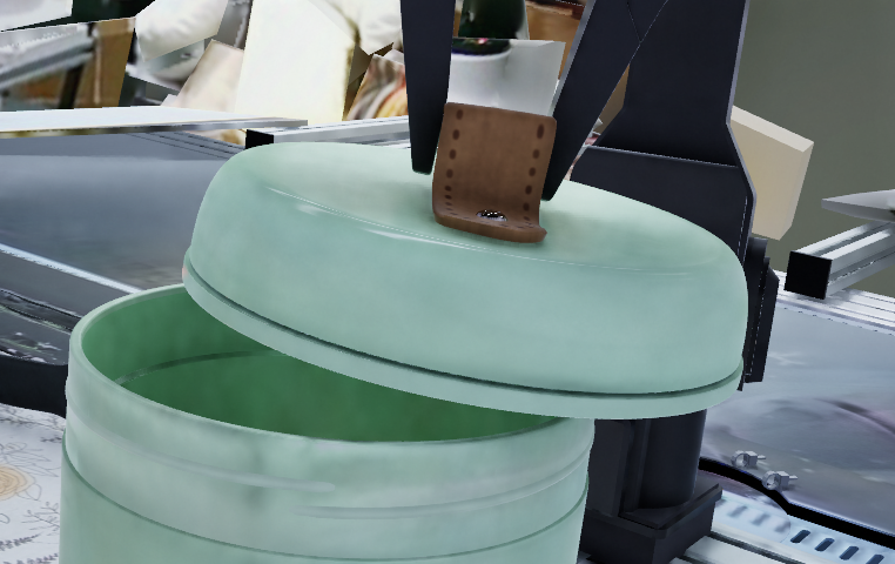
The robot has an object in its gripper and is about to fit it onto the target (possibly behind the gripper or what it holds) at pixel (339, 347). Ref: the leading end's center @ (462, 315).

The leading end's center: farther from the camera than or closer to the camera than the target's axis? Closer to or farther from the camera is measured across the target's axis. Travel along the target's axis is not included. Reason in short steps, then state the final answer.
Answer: Leading end at (462, 315), target at (339, 347)
Gap along the axis ≈ 8.3 mm
Pushed straight on, it lands at (457, 354)
Its miss has a component of 5.3 px farther from the camera
Scale that way ≈ 1.48 px/mm
Offset = 5.3 / 1.48 = 3.6 mm
=> Farther
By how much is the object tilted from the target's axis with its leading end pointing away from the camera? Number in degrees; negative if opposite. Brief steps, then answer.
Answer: Leading end at (462, 315)
30 mm back along its center line: (491, 170)
If it were straight, that would be at (479, 168)
The difference has a component of 0.3 px farther from the camera
At about 0.89 px/mm, that's 0.3 / 0.89 = 0.3 mm
Its rear end leans asin(0.3 / 30) = 1° that way, so its leading end points closer to the camera
=> -1
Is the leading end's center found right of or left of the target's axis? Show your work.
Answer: Leading end at (462, 315), target at (339, 347)
Gap along the axis ≈ 8.3 mm
Pushed straight on, it lands at (457, 354)
Its miss has a component of 118.2 px right
Scale that way ≈ 4.97 px/mm
Offset = 118.2 / 4.97 = 23.8 mm
=> Right
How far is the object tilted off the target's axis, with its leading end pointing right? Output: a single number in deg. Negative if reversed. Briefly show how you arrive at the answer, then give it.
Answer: Leading end at (462, 315)
30 mm back along its center line: (491, 170)
If it were straight, that would be at (479, 168)
The difference has a component of 12.0 px right
At about 5.09 px/mm, that's 12.0 / 5.09 = 2.4 mm
Its rear end leans asin(2.4 / 30) = 5° that way, so its leading end points left
=> -5
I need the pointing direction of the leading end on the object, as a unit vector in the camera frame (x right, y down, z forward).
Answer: [-0.19, 0.95, 0.23]
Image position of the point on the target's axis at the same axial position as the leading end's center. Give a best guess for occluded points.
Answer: (343, 307)
